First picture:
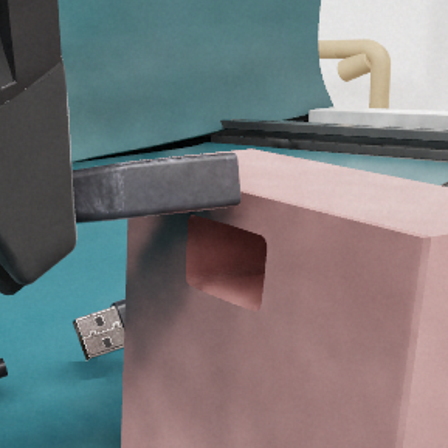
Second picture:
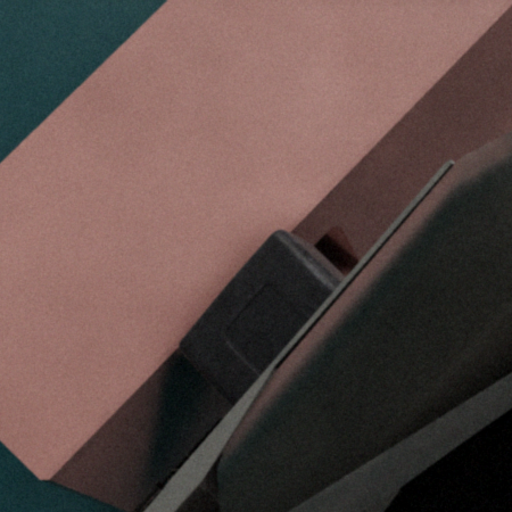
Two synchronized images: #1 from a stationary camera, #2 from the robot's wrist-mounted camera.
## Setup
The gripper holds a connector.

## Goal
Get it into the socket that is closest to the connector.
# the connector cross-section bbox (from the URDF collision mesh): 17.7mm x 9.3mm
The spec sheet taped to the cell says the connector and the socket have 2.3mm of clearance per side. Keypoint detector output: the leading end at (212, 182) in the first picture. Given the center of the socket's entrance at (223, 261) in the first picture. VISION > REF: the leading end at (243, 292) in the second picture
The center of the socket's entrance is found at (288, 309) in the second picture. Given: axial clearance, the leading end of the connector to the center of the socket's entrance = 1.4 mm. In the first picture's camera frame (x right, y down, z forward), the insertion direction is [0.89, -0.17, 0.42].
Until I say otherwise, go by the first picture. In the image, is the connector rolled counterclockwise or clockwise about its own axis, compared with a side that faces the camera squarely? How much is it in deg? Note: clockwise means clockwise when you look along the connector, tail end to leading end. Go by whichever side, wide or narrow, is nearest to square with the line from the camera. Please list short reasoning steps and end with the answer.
Across its leading end, its midline runs from (210, 156) to (214, 208)
Square to the camera, that would run from (210, 155) to (214, 208)
So it's rolled about 2° counterclockwise
Final answer: counterclockwise, 2°
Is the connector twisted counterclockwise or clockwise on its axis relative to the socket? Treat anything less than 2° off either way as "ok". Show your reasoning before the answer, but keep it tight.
Across its leading end, its midline runs from (210, 156) to (214, 208)
Matched to the socket, that would run from (214, 156) to (211, 208)
So it's rolled about 14° counterclockwise
Final answer: counterclockwise
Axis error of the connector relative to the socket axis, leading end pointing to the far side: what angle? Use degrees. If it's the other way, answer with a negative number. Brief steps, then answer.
If it were straight, the connector would be seen about 53° from end-on
It's seen about 56° from end-on
Its tail end leans 56 - 53 = 3° to the far side, so its leading end points to the near side
Final answer: -3
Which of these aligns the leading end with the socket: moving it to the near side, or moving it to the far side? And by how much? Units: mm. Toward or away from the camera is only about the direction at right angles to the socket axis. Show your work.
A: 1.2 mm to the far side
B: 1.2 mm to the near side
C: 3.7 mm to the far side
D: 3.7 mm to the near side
The first picture: leading end at (212, 182), socket at (223, 261)
The second picture: leading end at (243, 292), socket at (288, 309)
Let g be the gap along the axis, d the offset away from the first picture's camera, and s the offset downward in the first picture
s ≈ -14.2 mm
In the first picture it looks -0.1 mm out along the axis: 0.79 g + 0.61 d + 0.03 s = -0.1
In the second picture it looks 1.8 mm across the axis (down is positive): 0.98 d - 0.21 s = 1.8
Solving: g = 1.3 mm, d = -1.2 mm
Final answer: A
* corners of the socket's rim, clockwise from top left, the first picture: (188, 212), (267, 236), (261, 315), (184, 284)
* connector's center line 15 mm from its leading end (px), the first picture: (138, 190)
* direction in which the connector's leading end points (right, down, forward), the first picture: [0.92, -0.15, 0.36]
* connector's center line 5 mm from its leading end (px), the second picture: (273, 322)
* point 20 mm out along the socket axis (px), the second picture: (406, 414)
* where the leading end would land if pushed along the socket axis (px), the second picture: (234, 284)
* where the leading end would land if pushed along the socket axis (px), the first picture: (219, 181)
